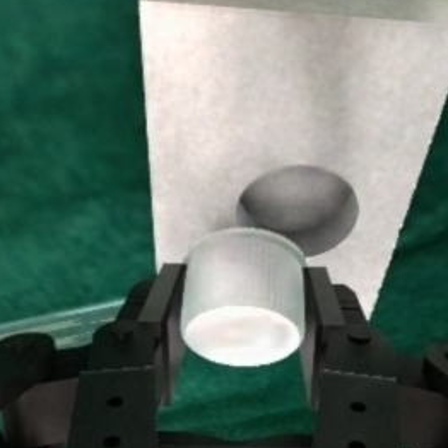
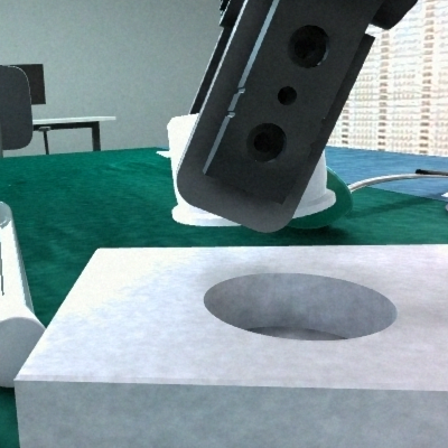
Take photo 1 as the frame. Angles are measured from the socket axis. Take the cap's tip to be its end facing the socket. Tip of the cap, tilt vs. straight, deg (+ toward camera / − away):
6°

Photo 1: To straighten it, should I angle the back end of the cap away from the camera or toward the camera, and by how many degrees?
Toward the camera, 6 degrees

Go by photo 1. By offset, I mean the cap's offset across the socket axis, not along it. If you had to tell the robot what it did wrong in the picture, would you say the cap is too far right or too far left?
I'd say it's too far left.

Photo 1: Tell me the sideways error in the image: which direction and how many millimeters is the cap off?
Left, 15 mm

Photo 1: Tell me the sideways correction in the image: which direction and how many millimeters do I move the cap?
Right, 15 mm

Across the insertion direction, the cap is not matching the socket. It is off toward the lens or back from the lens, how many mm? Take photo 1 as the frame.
Back from the lens, 5 mm.

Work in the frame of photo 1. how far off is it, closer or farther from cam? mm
farther, 5 mm

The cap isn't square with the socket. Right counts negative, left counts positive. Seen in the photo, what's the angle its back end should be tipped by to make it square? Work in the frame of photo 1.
-2°

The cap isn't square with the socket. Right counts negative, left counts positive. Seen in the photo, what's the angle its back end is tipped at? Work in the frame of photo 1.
2°

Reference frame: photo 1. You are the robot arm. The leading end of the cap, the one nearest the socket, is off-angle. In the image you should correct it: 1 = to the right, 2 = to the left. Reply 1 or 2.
2
